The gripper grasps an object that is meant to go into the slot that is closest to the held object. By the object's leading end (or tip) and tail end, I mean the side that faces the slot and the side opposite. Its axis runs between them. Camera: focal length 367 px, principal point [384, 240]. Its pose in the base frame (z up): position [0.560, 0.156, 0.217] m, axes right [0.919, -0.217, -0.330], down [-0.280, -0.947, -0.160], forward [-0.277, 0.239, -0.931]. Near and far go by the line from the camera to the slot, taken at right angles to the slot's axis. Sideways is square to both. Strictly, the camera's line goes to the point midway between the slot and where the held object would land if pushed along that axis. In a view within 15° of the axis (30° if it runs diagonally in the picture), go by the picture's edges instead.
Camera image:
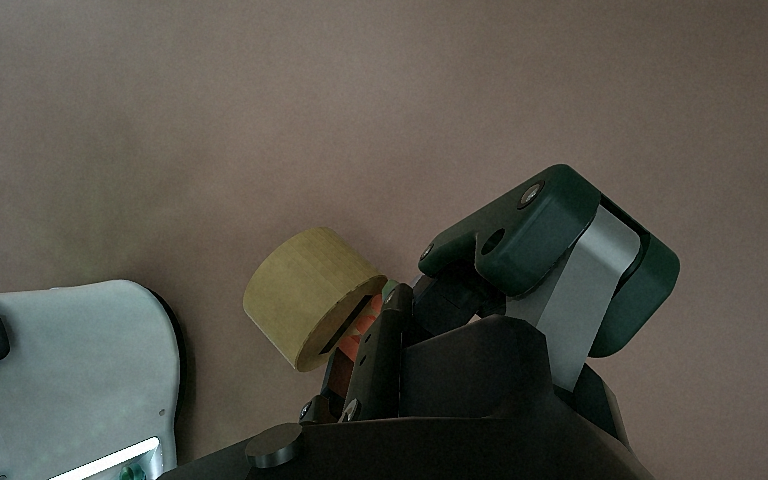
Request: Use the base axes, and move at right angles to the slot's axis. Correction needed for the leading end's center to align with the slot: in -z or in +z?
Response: +z

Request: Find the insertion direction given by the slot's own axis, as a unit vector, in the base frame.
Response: [-0.59, 0.81, 0.00]

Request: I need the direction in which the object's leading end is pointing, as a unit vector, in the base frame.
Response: [-0.60, 0.80, 0.00]

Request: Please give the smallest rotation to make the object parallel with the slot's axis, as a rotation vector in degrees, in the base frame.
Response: [0, 0, 0]

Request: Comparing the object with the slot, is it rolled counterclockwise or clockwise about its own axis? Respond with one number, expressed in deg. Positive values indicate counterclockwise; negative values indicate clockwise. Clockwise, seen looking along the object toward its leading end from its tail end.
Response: -1

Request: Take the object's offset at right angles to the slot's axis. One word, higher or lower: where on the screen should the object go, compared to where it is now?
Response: lower

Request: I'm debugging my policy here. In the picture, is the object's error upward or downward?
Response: Upward

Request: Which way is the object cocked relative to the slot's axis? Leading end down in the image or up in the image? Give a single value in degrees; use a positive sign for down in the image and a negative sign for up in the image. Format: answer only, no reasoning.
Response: 0
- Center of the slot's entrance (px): [346, 324]
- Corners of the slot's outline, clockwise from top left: [365, 295], [373, 295], [328, 352], [318, 355]
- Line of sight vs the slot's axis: 73°
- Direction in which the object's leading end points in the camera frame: [-0.72, -0.59, 0.36]
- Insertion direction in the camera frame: [-0.72, -0.60, 0.36]
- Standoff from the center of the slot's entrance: 3 mm
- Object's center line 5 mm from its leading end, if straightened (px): [368, 325]
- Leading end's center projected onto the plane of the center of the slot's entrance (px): [356, 314]
